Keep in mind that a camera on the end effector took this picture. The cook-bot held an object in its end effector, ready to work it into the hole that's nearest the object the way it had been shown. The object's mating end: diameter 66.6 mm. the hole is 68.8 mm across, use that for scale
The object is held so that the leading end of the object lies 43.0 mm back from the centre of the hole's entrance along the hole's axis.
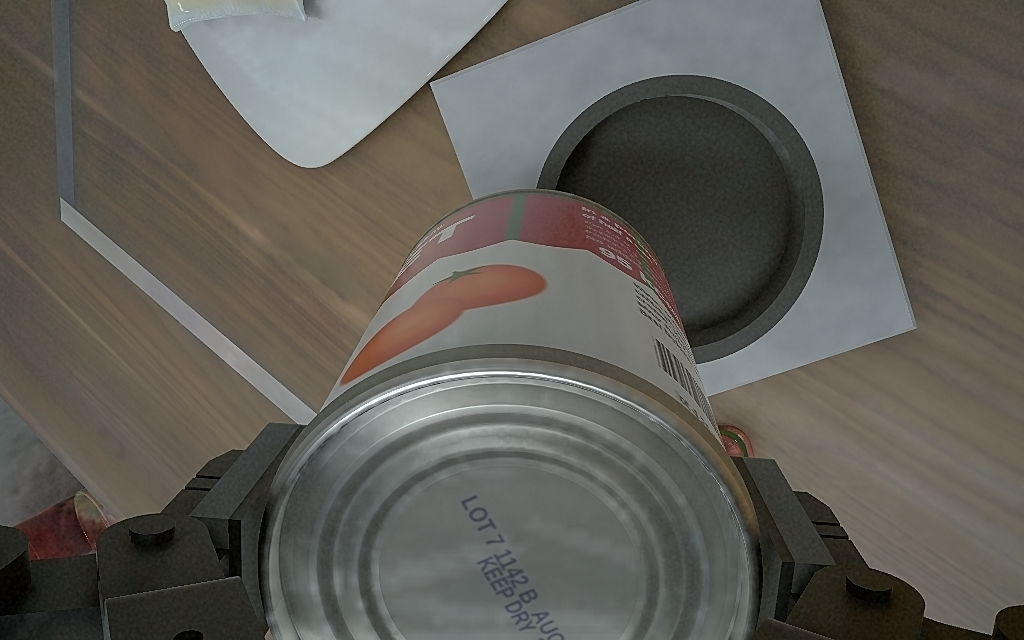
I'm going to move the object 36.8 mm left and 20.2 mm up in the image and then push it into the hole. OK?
Not yet. That move goes the wrong way. Swing the object's tail end 8° up in the image, pivoting on its leading end. Shift the object 36.8 mm right and 20.2 mm up in the image. Then guide it straight in.
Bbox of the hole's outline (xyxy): [551, 94, 805, 348]
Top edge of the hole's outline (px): [681, 93]
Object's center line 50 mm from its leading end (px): [522, 424]
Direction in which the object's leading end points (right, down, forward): [0.05, -0.34, 0.94]
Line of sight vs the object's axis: 20°
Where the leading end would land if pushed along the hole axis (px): [540, 296]
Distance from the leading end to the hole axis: 41.9 mm
